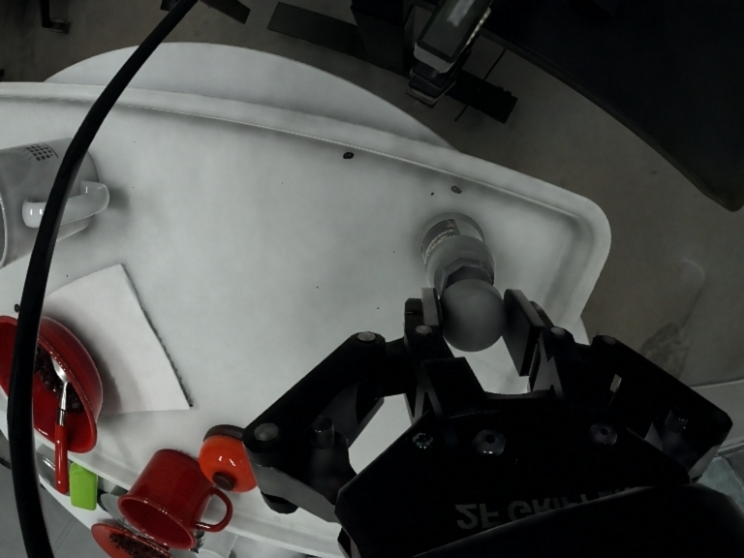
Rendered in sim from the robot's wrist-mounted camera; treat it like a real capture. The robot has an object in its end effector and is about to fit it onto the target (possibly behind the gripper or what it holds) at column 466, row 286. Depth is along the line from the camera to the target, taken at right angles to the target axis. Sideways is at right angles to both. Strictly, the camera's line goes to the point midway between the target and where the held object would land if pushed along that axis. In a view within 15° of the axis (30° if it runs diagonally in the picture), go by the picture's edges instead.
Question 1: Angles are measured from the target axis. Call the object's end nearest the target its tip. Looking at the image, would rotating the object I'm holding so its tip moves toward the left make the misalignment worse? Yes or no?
Yes
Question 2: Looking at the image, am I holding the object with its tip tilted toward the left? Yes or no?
Yes
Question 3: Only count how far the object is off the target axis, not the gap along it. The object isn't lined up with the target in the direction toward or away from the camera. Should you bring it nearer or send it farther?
Nearer
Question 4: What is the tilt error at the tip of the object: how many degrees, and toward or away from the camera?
7.0° away from the camera
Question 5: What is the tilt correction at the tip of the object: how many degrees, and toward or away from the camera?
7.0° toward the camera
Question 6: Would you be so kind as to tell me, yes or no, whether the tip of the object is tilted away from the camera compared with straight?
Yes
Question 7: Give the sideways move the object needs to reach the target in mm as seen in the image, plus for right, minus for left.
+2.7 mm
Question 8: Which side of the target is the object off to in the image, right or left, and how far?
Left, 2.7 mm
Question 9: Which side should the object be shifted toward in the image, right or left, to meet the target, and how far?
Right, 2.7 mm
